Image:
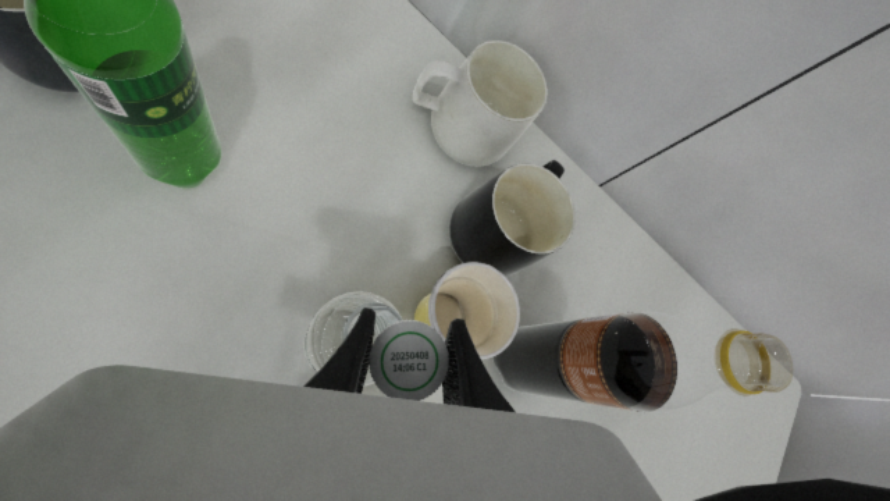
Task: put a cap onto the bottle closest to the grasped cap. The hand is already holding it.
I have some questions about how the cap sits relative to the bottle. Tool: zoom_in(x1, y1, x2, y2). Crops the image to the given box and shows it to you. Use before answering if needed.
zoom_in(280, 300, 460, 480)
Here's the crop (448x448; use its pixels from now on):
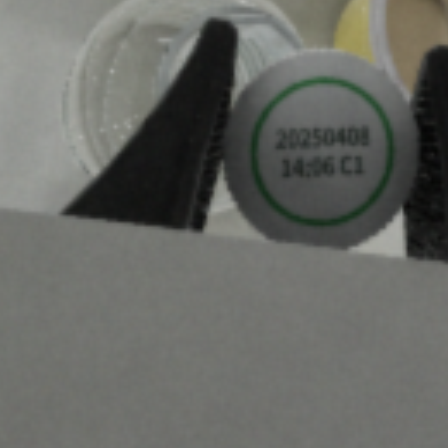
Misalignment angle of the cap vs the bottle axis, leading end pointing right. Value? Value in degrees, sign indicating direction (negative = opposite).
+12
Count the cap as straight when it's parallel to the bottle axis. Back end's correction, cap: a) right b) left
a
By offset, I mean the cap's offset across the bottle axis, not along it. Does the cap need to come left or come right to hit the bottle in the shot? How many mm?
Left, 6.0 mm
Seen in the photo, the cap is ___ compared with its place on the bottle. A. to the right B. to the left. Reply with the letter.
A
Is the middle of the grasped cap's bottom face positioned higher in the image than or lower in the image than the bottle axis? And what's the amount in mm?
lower, 11.9 mm
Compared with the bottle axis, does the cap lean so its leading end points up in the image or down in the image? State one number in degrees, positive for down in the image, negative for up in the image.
-5
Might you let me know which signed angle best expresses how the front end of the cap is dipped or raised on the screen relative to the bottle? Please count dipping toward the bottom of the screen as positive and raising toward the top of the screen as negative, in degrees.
-5°
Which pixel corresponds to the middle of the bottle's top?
[250, 79]
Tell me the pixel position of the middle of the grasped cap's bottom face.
[318, 143]
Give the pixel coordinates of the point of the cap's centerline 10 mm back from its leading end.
[321, 148]
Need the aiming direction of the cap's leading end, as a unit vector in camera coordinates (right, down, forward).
[-0.13, 0.17, 0.98]
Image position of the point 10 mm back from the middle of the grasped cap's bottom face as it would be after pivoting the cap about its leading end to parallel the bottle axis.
[335, 143]
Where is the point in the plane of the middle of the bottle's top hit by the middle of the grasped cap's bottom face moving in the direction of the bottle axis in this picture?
[278, 142]
